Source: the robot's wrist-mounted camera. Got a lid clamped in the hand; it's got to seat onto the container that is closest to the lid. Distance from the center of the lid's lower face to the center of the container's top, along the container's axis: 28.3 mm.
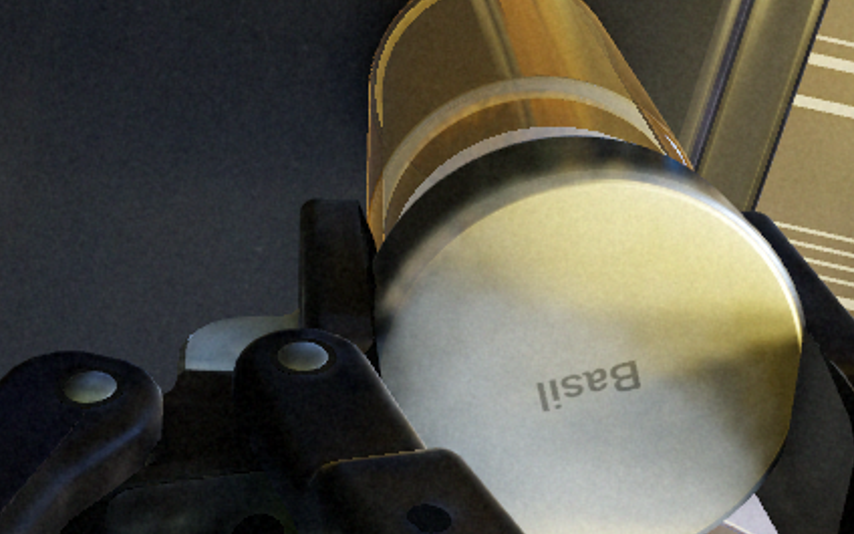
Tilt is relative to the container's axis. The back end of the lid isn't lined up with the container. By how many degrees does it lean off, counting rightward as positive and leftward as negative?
+5°
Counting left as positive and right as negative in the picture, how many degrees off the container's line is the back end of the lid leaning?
-5°
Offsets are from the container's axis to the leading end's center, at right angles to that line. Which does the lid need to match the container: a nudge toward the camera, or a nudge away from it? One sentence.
It needs a nudge away from the camera.
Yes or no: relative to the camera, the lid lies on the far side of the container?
No
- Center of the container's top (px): (536, 244)
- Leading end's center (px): (560, 329)
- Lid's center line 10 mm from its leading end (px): (581, 370)
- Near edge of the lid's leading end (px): (507, 142)
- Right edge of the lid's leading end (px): (762, 271)
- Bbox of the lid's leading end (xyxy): [356, 133, 766, 509]
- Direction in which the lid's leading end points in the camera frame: [0.00, -0.29, 0.96]
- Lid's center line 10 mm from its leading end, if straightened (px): (573, 373)
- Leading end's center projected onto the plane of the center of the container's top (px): (532, 230)
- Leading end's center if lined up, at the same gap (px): (564, 345)
